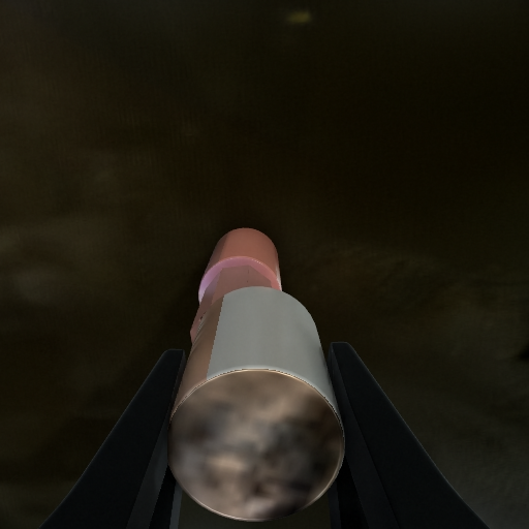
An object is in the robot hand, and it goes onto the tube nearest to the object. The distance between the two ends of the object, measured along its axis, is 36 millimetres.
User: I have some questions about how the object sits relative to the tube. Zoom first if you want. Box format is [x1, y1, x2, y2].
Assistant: [110, 199, 440, 529]
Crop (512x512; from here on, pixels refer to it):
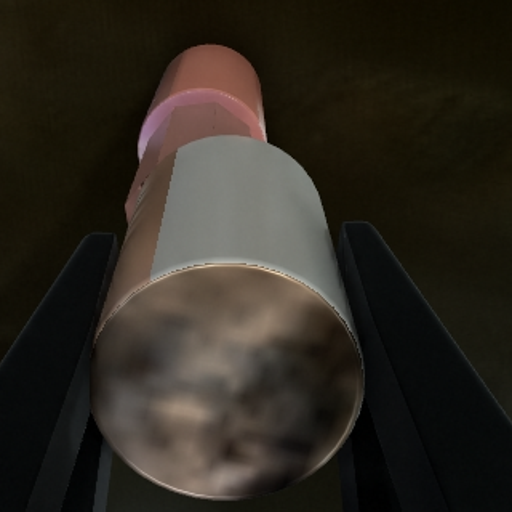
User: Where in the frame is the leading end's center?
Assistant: [228, 223]
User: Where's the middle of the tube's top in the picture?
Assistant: [192, 222]
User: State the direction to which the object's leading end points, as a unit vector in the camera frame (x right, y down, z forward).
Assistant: [-0.01, -0.27, 0.96]
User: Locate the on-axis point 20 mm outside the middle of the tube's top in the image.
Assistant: [183, 288]
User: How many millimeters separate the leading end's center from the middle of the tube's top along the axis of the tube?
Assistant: 9 mm
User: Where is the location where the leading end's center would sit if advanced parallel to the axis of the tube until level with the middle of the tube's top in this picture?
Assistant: [229, 197]
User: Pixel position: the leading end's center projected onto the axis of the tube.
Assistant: [189, 249]
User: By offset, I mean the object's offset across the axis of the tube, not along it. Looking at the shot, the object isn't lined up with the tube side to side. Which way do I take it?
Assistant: Left
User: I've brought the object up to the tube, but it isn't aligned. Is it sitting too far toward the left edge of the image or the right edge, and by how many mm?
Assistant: The right edge, 5 mm
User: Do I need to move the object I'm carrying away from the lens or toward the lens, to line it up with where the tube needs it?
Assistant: I need to move it away from the lens.
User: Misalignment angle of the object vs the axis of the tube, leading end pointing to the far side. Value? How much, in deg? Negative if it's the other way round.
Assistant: -1
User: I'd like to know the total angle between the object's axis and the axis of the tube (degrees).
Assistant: 1
